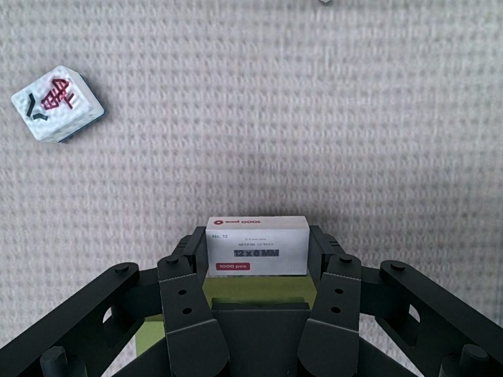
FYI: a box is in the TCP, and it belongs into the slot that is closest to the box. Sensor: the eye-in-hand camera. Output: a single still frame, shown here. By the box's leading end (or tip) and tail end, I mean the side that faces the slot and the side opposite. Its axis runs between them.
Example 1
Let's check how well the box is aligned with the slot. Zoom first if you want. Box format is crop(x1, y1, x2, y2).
crop(130, 147, 360, 377)
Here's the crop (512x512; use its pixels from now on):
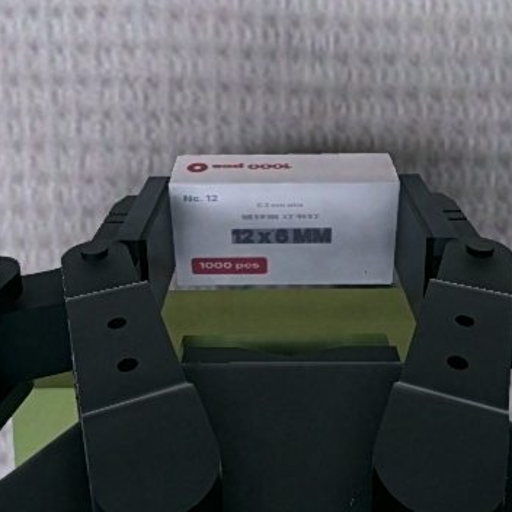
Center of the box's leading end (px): [284, 266]
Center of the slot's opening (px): [285, 352]
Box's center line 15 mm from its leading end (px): [283, 218]
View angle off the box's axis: 52 degrees
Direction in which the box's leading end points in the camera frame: [0.01, 0.93, 0.37]
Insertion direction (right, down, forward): [0.01, 0.99, 0.11]
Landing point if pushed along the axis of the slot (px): [285, 363]
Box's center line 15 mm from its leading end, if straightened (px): [283, 212]

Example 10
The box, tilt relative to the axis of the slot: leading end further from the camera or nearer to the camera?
Further

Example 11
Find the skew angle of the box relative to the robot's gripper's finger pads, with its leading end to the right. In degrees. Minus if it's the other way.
0

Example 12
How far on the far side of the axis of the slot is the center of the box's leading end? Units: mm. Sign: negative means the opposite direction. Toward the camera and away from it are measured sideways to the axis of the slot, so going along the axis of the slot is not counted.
-5.3

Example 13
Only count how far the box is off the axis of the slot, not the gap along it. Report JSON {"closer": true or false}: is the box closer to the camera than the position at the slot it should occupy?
{"closer": true}
